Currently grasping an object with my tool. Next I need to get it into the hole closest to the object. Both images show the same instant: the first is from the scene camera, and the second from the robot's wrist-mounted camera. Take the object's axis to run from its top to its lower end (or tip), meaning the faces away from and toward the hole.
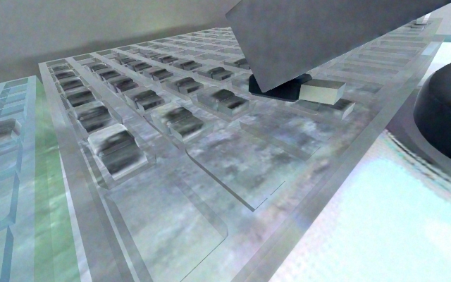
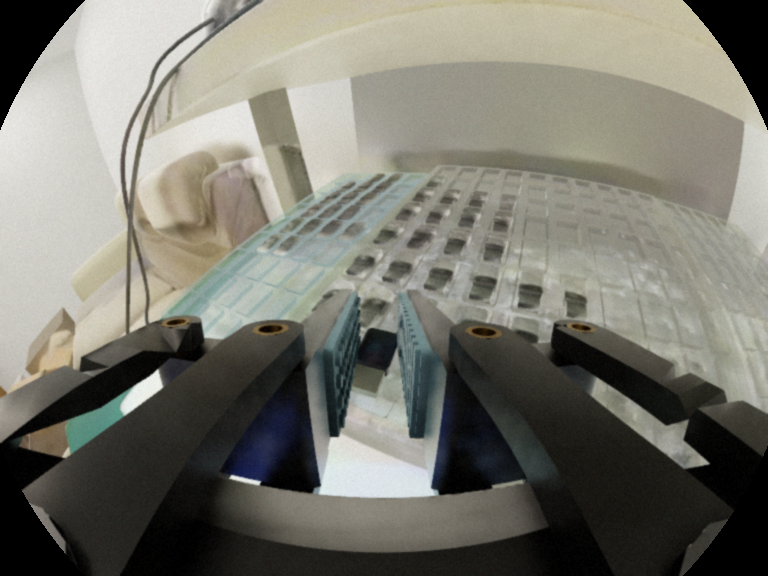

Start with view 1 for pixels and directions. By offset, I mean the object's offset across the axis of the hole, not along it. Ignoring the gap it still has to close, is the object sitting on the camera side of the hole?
Yes
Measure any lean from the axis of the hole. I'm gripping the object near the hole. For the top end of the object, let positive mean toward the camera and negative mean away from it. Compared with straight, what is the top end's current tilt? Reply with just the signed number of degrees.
-10
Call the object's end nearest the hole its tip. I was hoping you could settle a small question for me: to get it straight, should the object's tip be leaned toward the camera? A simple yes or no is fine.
No
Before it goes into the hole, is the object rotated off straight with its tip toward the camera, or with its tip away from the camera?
It's rotated with its tip toward the camera.
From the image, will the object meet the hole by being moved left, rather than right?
Yes
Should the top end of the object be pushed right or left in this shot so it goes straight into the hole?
Left.
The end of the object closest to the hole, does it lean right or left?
It leans left.
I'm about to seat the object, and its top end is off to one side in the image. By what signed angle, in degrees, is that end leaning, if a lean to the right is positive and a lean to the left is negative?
2°
